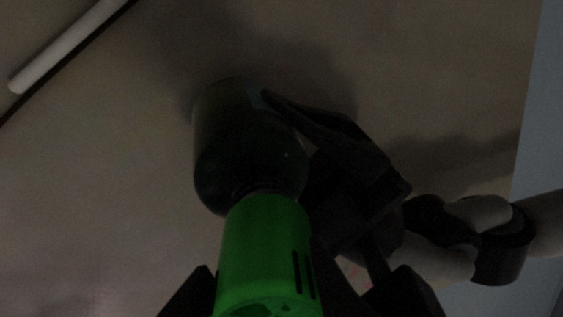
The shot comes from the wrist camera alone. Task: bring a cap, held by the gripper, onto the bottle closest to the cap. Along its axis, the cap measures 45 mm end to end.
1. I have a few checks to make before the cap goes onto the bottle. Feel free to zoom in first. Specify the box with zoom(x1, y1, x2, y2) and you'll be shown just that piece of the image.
zoom(180, 107, 390, 317)
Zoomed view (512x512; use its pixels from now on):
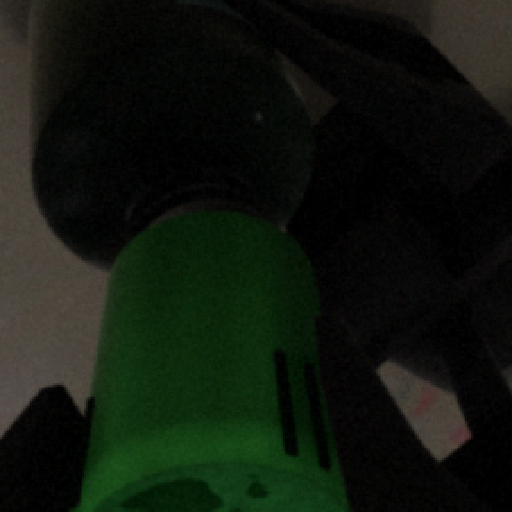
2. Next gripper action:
Tilt the cap's back end 10 deg to the right and 6 deg away from the viewer, pivoting on its leading end. Shift the cap 1 mm toward the viewer. Then guide it straight on.
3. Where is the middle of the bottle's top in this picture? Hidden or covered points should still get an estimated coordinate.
(203, 256)
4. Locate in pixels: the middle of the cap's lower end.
(212, 293)
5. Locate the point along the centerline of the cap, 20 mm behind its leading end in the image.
(213, 385)
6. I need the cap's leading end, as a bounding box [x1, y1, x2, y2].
[106, 209, 315, 367]
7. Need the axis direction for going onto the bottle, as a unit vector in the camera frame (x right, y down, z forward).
[-0.24, -0.54, 0.81]
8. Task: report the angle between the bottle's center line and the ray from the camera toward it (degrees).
45
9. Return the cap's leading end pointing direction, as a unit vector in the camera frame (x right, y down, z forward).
[-0.06, -0.50, 0.87]
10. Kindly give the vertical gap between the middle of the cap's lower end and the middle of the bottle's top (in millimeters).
8
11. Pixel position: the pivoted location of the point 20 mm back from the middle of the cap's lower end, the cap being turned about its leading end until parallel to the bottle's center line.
(238, 388)
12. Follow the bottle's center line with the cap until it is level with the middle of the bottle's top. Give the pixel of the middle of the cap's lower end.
(203, 262)
